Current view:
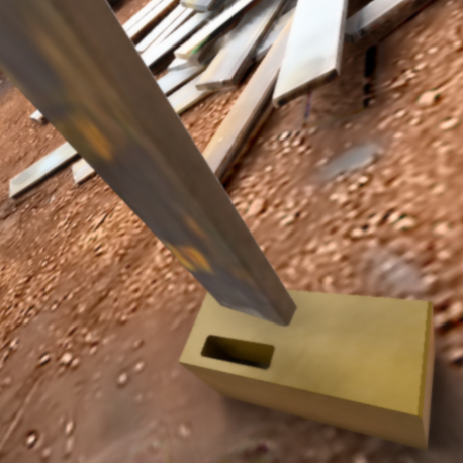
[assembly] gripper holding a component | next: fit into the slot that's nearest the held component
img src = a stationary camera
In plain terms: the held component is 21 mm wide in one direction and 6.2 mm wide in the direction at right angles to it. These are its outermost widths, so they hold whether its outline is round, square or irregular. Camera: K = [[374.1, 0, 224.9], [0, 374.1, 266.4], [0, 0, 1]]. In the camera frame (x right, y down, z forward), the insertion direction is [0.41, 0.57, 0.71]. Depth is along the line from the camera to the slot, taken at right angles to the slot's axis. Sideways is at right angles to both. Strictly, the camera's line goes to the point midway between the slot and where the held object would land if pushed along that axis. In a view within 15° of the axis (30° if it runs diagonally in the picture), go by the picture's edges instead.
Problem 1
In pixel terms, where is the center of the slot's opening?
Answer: (236, 350)

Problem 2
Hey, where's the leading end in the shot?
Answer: (256, 305)

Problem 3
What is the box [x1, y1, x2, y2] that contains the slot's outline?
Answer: [199, 334, 275, 370]

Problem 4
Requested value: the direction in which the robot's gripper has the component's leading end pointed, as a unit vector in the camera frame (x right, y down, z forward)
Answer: [0.43, 0.54, 0.72]

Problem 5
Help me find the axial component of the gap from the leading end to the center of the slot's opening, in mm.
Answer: 11

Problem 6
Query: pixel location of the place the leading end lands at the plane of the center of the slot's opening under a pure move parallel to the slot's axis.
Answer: (270, 325)

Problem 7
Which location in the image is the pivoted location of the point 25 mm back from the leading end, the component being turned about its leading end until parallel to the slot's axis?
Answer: (213, 244)

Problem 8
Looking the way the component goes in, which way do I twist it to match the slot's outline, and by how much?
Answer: Counterclockwise, 10°

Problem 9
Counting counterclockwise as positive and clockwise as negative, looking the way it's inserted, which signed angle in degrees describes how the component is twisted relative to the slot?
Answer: -10°

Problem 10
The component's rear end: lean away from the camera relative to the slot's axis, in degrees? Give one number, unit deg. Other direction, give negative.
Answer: -1

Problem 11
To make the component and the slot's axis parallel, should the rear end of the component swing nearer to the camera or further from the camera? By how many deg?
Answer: 1° further

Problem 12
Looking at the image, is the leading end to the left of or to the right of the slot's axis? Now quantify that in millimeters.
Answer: 12 mm right

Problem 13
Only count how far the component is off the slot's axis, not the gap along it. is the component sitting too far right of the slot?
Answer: yes

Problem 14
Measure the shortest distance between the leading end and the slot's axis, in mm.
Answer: 12
